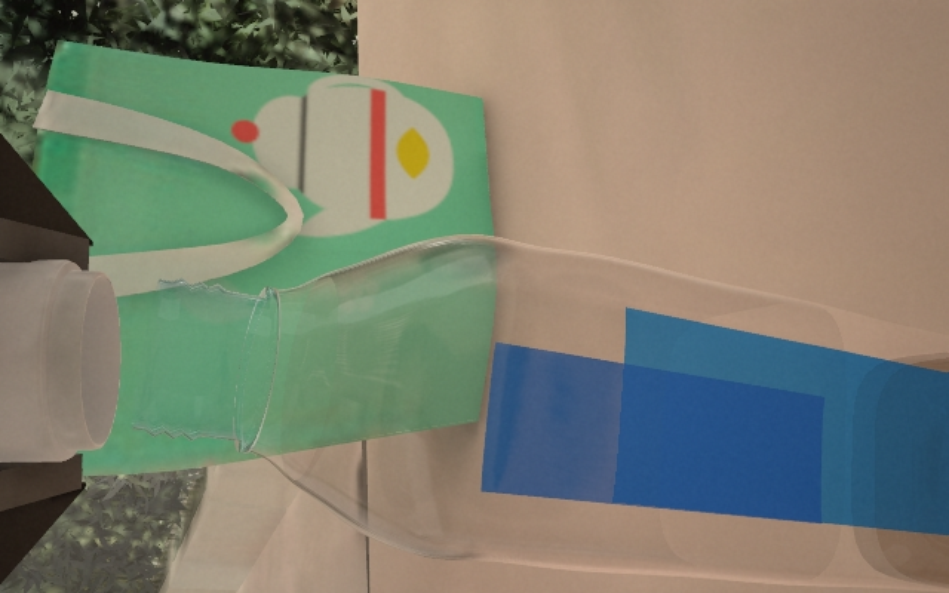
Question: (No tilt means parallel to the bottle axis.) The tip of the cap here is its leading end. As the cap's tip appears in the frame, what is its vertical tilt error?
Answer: Tip tilted up

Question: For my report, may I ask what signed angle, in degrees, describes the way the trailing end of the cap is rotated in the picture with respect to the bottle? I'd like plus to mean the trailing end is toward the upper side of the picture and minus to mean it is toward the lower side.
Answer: -8.8°

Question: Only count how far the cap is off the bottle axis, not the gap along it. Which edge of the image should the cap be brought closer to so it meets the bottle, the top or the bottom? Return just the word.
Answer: top

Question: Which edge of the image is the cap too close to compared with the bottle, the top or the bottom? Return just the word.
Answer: bottom

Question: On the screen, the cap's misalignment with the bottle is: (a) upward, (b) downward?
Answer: (b) downward

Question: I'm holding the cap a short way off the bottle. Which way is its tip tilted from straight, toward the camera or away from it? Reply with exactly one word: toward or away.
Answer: toward

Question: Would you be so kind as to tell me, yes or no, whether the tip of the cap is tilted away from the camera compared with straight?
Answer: No
